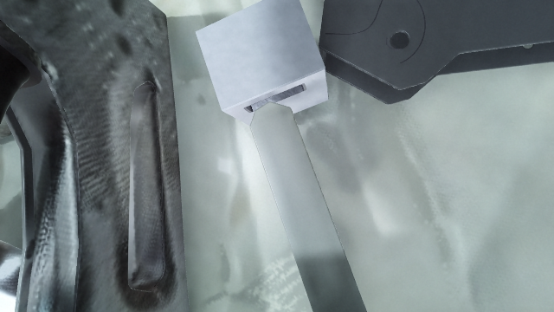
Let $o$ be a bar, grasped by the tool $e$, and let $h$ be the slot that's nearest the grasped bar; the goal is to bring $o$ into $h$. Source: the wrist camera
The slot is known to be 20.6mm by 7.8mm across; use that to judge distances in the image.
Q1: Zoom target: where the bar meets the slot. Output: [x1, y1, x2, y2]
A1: [130, 20, 350, 240]
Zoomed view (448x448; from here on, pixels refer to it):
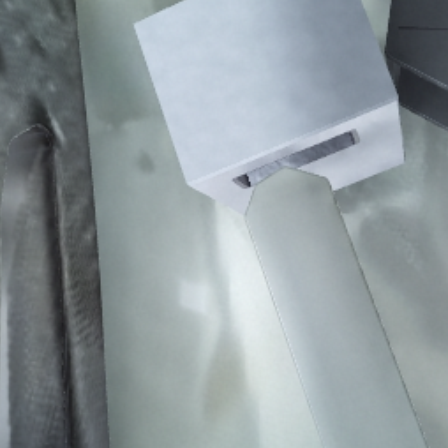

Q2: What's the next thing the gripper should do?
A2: Move the bar 4 mm right and 4 mm to the far side. Then slide it straight in.

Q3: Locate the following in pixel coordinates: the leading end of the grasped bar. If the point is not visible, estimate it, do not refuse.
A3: (274, 171)

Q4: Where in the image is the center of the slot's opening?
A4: (296, 160)

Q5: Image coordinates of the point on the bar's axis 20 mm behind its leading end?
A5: (315, 286)

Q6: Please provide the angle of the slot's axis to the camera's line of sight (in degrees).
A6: 73

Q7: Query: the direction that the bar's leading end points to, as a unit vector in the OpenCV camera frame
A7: [-0.32, -0.93, 0.15]

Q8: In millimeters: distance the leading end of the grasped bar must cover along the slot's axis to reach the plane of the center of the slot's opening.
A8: 2 mm

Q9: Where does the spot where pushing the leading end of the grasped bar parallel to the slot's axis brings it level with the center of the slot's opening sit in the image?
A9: (271, 162)
